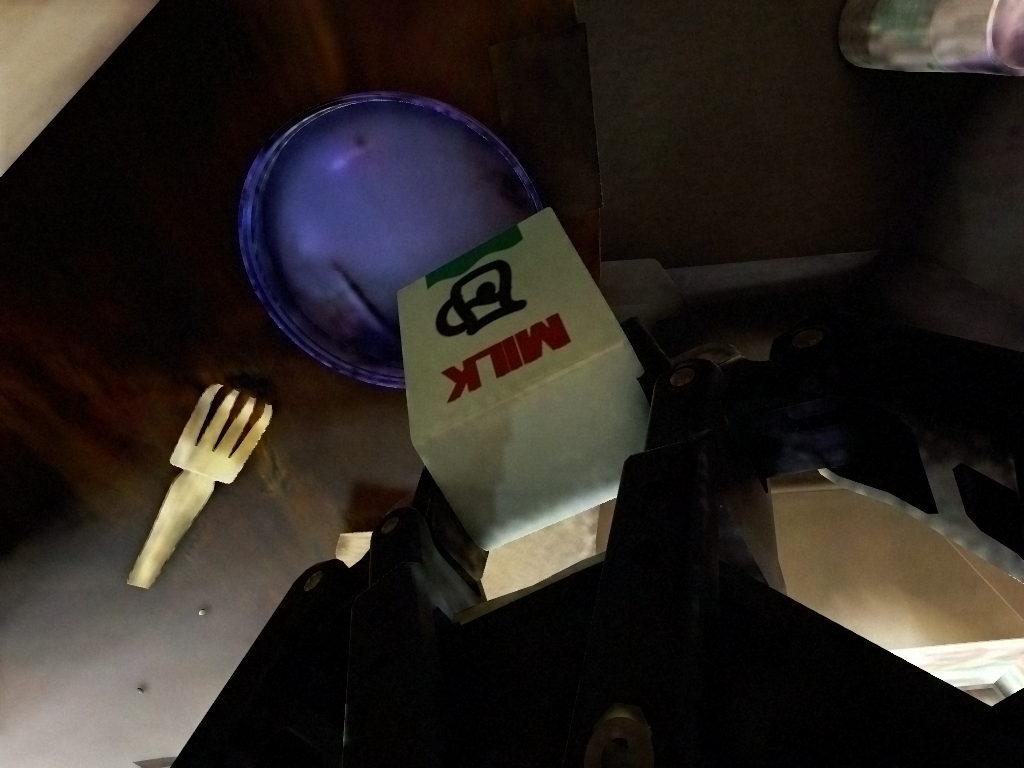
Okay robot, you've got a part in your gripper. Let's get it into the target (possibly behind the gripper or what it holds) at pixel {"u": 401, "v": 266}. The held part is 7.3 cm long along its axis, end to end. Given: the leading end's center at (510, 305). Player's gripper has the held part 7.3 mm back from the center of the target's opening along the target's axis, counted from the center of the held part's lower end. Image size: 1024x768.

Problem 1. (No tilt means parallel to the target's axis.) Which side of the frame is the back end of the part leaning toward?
Right

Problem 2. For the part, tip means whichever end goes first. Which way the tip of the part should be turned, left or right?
It should be turned to the right.

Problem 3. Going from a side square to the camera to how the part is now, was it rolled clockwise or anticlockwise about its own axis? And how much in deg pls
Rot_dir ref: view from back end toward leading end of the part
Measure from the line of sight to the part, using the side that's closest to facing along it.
anticlockwise, 12.8°

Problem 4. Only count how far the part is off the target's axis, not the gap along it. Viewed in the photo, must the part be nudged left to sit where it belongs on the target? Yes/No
Yes

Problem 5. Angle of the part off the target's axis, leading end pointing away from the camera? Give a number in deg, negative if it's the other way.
-11.7

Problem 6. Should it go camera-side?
Yes.

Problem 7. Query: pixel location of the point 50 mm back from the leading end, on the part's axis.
(549, 429)

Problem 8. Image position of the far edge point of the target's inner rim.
(400, 387)

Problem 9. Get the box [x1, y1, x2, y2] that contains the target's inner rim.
[243, 103, 546, 385]

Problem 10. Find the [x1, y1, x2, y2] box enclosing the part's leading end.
[395, 200, 608, 382]

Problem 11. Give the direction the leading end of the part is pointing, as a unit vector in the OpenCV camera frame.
[-0.20, -0.73, 0.66]

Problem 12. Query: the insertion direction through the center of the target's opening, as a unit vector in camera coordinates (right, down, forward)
[-0.06, -0.57, 0.82]

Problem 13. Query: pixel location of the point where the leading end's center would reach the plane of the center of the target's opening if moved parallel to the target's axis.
(509, 295)
